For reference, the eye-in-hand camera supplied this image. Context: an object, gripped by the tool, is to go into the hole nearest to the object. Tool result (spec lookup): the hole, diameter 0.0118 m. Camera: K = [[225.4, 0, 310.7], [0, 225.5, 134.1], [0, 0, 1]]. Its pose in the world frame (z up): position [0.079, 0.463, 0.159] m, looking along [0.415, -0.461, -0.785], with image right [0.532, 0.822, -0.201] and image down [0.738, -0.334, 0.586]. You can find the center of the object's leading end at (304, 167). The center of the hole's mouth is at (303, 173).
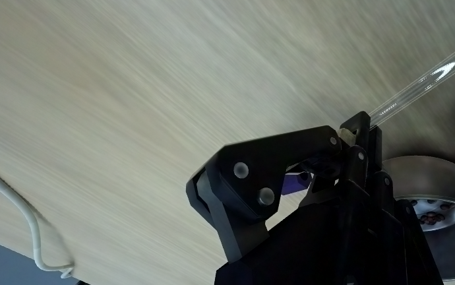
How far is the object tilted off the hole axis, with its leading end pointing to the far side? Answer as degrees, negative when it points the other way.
4

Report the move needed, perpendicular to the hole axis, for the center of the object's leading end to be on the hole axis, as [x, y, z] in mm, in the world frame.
[4.6, 0.0, 0.4]

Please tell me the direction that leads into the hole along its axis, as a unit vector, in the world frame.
[0.00, -1.00, 0.00]

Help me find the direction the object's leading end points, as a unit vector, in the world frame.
[0.23, -0.97, 0.09]

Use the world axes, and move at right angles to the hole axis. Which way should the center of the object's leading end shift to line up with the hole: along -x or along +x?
+x
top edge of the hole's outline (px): (301, 166)
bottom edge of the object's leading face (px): (307, 172)
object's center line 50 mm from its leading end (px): (355, 132)
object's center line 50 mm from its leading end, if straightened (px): (364, 147)
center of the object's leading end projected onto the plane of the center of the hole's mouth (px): (300, 169)
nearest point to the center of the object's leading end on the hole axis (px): (307, 171)
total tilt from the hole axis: 14 degrees
